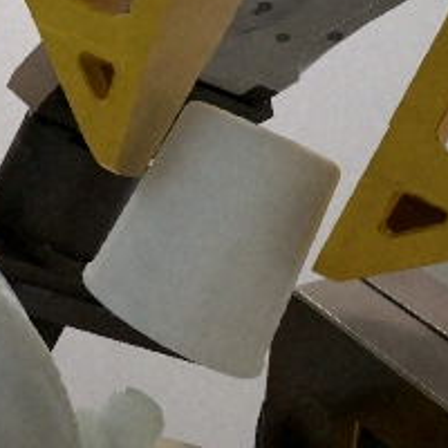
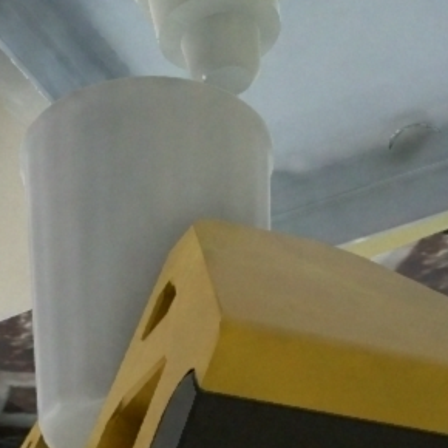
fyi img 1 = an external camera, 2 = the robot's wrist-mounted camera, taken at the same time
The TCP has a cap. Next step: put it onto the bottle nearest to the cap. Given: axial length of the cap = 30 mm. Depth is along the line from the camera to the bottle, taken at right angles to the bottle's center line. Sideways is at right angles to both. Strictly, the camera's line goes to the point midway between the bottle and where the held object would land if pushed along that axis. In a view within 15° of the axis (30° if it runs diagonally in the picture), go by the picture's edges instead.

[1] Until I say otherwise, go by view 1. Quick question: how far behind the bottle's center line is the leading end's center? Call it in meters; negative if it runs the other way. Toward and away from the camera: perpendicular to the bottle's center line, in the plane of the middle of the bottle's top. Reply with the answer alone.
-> 0.0088
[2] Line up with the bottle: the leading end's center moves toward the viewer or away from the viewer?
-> toward
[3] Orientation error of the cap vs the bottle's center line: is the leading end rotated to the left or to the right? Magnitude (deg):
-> right, 1°
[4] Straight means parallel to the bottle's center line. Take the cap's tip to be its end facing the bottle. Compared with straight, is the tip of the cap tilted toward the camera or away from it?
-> The tip is tilted 3° toward the camera.
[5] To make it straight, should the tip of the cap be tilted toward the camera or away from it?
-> The tip should be tilted 3° away from the camera.
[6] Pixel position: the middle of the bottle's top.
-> [143, 400]
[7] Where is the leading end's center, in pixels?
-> [166, 323]
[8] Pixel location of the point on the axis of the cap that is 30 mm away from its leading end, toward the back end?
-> [263, 132]
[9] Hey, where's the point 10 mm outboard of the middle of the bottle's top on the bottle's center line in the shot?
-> [178, 336]
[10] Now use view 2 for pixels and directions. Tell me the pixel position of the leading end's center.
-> [145, 152]
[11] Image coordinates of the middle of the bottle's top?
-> [227, 82]
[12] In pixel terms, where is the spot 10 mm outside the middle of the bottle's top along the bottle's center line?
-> [240, 162]
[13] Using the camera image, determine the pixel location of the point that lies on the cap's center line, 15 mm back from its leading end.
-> [150, 285]
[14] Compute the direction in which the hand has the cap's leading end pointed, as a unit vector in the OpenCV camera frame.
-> [0.00, -0.85, 0.53]
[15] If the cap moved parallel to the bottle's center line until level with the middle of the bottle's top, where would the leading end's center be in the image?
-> [138, 87]
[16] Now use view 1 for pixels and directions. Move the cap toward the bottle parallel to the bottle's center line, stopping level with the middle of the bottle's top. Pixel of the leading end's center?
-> [140, 372]
